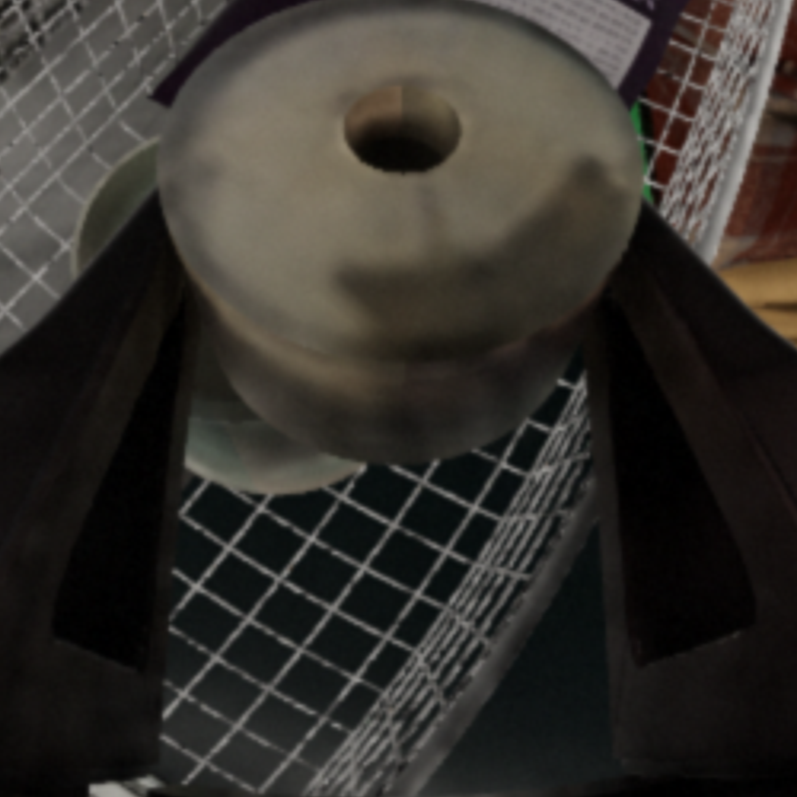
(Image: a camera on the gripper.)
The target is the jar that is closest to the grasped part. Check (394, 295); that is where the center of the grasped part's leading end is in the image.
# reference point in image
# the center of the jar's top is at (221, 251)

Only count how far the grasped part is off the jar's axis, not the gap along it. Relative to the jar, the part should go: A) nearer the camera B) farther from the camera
B
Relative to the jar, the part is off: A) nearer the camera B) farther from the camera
A
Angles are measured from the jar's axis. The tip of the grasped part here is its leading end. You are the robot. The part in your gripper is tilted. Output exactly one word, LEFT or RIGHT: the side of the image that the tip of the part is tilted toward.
LEFT
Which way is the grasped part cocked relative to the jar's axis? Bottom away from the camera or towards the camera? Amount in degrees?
11° towards
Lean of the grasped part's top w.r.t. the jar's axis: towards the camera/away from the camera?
away
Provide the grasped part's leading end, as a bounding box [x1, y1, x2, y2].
[206, 157, 580, 463]
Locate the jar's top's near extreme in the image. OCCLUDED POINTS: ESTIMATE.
(248, 401)
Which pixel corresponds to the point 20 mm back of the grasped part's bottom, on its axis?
(398, 215)
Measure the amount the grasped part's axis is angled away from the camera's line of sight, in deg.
29
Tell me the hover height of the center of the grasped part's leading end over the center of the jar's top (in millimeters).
5.9
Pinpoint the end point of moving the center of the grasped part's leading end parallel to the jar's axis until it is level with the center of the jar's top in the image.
(392, 306)
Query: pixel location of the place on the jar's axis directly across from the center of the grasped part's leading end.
(215, 237)
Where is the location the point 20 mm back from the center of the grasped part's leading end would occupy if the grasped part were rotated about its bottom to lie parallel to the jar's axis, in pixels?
(399, 245)
